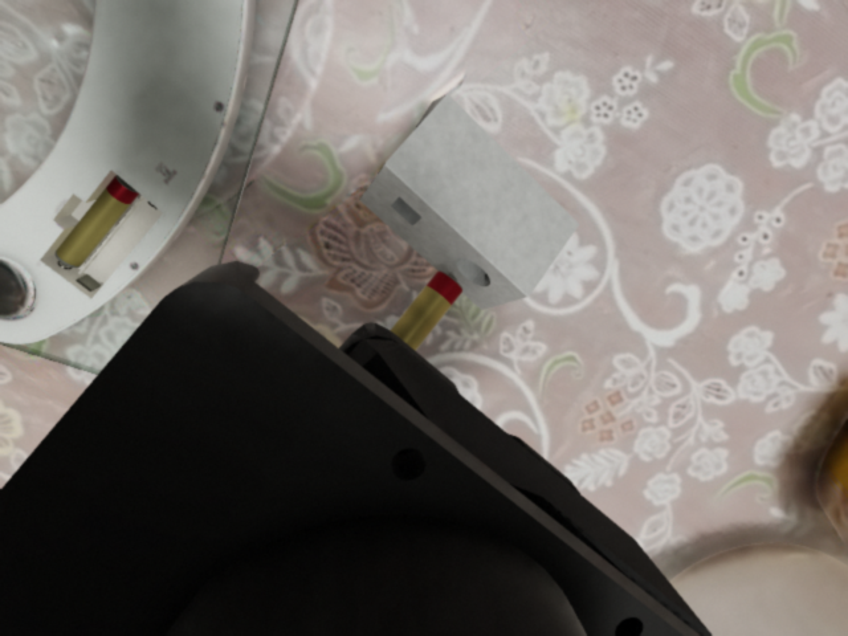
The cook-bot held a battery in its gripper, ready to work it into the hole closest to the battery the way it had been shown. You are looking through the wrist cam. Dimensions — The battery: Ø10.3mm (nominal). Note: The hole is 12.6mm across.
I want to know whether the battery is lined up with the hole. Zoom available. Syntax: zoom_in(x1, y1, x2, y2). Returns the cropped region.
zoom_in(410, 230, 550, 370)
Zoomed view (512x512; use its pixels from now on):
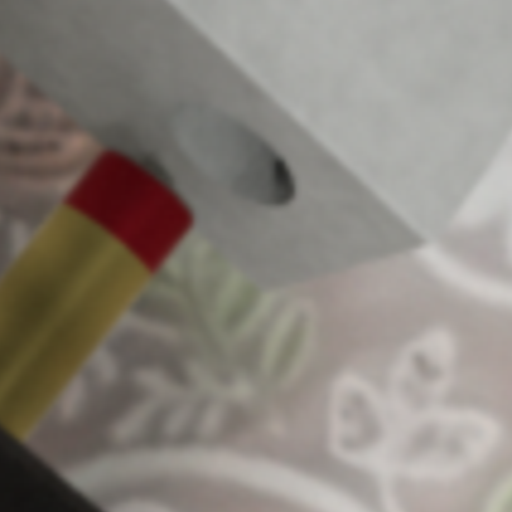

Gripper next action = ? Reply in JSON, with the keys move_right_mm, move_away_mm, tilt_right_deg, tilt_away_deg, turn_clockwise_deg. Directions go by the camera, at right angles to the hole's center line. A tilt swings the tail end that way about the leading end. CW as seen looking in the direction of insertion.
{"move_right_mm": 4.0, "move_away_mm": -4.7, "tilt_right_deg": 1, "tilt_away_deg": -12, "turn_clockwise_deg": 0}

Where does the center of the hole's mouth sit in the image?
[231, 154]

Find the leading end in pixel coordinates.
[160, 170]

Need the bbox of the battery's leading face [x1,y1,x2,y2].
[117, 135, 203, 205]

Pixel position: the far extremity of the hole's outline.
[211, 178]

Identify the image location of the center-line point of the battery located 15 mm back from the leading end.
[53, 307]

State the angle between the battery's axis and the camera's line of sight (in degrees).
78.5°

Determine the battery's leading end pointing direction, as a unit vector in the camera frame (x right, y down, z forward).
[0.62, -0.78, 0.11]

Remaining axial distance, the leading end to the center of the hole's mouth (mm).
3.1 mm

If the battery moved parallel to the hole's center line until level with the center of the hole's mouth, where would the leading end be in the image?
[180, 144]
